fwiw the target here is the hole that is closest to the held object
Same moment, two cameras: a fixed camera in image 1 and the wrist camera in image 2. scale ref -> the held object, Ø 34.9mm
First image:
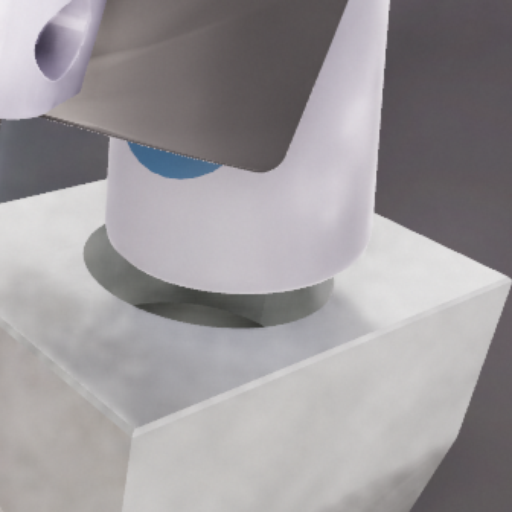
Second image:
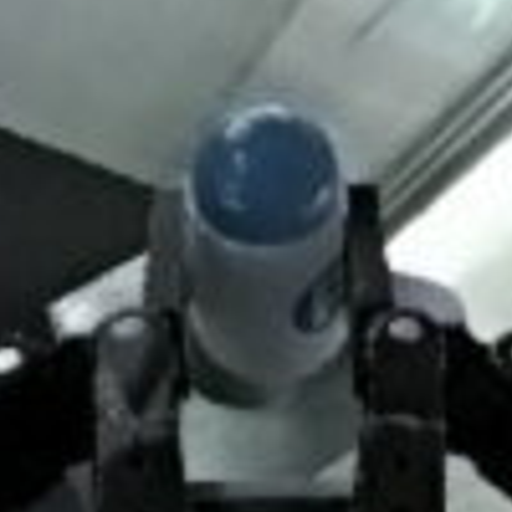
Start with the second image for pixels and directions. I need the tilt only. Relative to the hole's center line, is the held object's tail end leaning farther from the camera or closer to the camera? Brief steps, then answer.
If it were straight, the held object would be seen about 38° from end-on
It's seen about 32° from end-on
Its tail end leans 38 - 32 = 6° closer to the camera, so its leading end points farther from the camera
Final answer: Closer

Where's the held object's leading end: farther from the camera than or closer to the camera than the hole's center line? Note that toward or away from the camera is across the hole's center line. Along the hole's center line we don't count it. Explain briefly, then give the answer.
The second image: leading end at (272, 315), hole at (251, 340)
The first image: leading end at (234, 239), hole at (207, 262)
Let g be the gap along the axis, d the offset away from the second image's camera, and s the offset to the right in the second image
s ≈ 4.9 mm
In the second image it looks 5.3 mm out along the axis: 0.59 g + 0.81 d - 0.02 s = 5.3
In the first image it looks 3.6 mm out along the axis: 0.89 g + 0.09 d - 0.44 s = 3.6
Solving: g = 6.3 mm, d = 2.1 mm
Final answer: Farther

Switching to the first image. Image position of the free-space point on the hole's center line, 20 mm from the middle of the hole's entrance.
(229, 128)

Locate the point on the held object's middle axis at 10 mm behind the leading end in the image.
(238, 169)

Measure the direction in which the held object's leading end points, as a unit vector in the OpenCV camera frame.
[0.04, 0.86, 0.51]

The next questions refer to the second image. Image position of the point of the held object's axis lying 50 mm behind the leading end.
(265, 170)

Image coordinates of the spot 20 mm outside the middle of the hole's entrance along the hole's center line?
(248, 284)

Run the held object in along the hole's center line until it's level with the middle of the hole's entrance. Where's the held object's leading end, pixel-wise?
(272, 332)

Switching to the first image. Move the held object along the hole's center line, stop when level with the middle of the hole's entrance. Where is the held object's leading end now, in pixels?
(227, 280)
